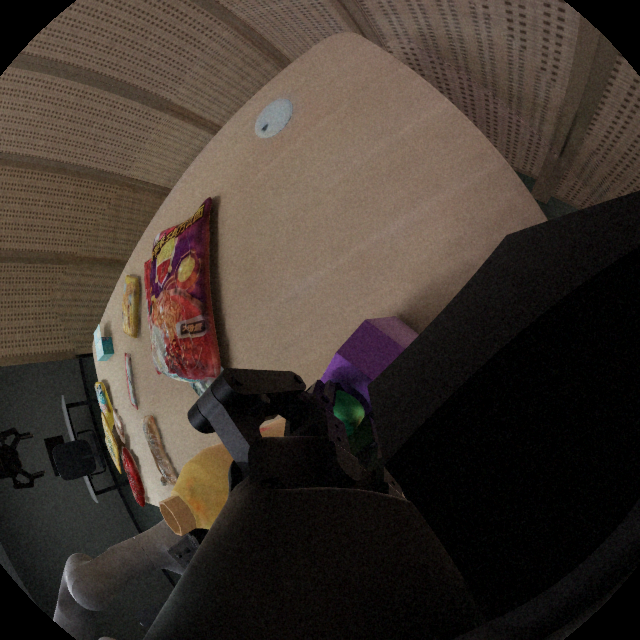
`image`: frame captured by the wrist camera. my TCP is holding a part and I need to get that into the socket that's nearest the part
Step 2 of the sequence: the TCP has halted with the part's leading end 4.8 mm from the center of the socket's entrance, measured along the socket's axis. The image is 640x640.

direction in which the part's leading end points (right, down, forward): [0.52, -0.55, 0.65]
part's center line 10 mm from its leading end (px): (338, 415)
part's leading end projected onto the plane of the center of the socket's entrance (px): (348, 400)
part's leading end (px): (345, 404)
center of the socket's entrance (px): (348, 400)
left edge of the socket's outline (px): (329, 386)
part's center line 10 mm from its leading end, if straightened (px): (337, 414)
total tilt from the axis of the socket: 3 degrees
